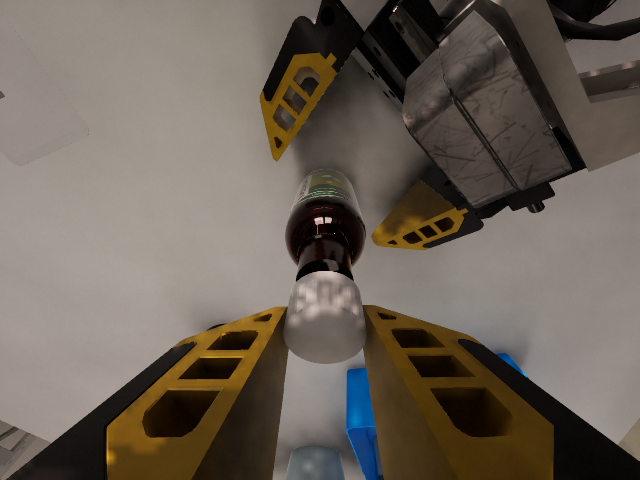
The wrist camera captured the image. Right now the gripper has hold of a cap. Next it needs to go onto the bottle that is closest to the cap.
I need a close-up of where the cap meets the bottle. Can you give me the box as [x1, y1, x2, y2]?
[280, 230, 410, 360]
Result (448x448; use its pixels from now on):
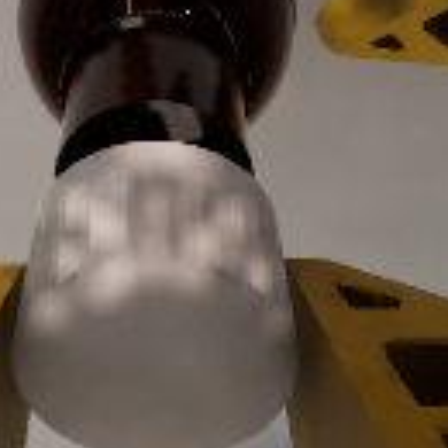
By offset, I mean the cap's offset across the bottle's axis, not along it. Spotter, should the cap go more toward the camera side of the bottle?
Yes
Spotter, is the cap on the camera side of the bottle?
No
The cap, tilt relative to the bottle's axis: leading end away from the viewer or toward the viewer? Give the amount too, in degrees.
away, 2°
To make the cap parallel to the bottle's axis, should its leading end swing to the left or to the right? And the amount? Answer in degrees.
0°
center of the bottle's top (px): (153, 181)
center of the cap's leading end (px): (156, 238)
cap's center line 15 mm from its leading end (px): (154, 339)
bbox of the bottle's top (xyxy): [54, 100, 253, 253]
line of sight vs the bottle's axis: 41°
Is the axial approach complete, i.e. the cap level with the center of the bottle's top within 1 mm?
no
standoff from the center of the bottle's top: 7.2 mm
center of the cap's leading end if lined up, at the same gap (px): (153, 222)
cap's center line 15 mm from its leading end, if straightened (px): (155, 342)
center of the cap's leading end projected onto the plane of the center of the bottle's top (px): (156, 197)
